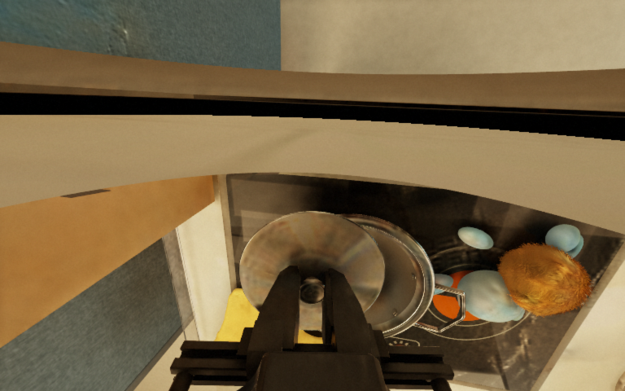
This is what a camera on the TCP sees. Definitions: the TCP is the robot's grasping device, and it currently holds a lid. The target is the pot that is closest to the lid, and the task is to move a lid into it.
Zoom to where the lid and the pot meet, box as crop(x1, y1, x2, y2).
crop(200, 10, 580, 390)
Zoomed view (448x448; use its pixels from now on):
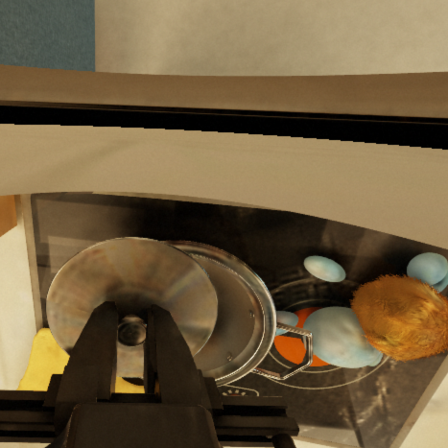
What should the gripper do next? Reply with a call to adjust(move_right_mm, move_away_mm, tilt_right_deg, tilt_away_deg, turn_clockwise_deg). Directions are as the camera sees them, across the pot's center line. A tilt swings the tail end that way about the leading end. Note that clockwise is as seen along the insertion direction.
adjust(23.9, 17.6, -10, 1, 0)
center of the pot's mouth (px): (177, 324)
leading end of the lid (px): (131, 314)
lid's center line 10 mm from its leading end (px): (131, 329)
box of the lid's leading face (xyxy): [45, 237, 217, 376]
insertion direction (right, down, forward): [0.17, -0.36, 0.92]
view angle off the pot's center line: 42°
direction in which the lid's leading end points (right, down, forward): [0.00, -0.36, 0.93]
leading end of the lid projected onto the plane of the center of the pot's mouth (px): (137, 291)
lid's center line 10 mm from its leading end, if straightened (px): (128, 329)
